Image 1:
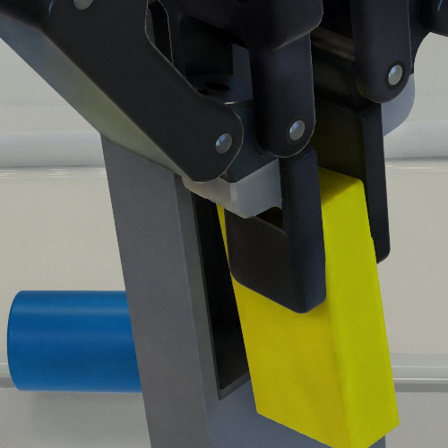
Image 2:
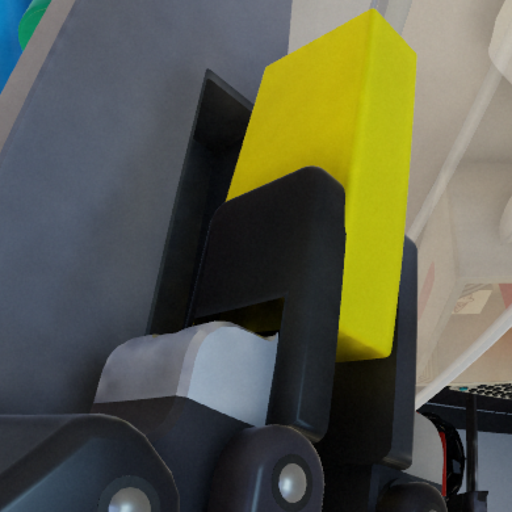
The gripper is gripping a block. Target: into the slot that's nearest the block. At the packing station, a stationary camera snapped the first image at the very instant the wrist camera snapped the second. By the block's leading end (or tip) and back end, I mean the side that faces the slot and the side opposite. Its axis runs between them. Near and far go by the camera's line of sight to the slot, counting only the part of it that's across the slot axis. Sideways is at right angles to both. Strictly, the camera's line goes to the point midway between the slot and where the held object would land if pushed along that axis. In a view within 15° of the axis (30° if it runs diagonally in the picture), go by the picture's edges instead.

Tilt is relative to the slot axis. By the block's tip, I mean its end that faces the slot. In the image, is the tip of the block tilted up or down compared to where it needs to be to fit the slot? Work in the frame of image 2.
up
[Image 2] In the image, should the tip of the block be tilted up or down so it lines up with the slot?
down
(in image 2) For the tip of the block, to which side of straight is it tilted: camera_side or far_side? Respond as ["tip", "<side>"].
["tip", "far_side"]
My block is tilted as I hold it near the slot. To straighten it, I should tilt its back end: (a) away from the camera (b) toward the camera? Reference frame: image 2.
a
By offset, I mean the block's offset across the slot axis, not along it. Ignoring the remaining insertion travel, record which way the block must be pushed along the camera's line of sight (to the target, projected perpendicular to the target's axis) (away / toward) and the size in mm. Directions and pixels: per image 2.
Toward, 3 mm
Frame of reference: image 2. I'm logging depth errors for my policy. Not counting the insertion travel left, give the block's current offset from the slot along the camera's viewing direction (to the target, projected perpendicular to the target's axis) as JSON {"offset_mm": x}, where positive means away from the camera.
{"offset_mm": 3}
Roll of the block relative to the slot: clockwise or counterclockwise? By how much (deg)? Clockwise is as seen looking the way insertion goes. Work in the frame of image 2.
2° clockwise
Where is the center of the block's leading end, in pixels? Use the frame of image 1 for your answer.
[257, 283]
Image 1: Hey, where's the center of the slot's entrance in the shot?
[236, 258]
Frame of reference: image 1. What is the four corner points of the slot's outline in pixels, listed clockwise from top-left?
[189, 157], [254, 115], [279, 348], [220, 391]
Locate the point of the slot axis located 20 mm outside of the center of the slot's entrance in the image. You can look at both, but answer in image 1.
[305, 294]
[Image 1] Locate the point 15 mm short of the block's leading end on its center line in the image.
[308, 304]
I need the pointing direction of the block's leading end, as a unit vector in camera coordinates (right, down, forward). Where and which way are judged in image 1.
[-0.60, -0.22, 0.77]
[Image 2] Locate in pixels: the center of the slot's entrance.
[217, 220]
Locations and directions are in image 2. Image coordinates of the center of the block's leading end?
[257, 204]
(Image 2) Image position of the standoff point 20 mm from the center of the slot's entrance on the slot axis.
[298, 182]
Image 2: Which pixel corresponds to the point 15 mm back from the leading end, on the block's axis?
[319, 183]
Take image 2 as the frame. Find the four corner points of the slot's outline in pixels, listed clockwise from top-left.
[205, 75], [266, 123], [233, 398], [143, 360]
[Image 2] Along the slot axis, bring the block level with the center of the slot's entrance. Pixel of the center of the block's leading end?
[226, 218]
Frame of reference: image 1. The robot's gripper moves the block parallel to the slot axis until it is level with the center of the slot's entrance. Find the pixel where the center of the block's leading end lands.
[230, 268]
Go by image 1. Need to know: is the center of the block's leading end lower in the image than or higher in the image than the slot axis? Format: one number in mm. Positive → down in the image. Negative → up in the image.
3
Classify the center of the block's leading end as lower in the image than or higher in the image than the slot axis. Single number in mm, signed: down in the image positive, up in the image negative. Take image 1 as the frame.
3
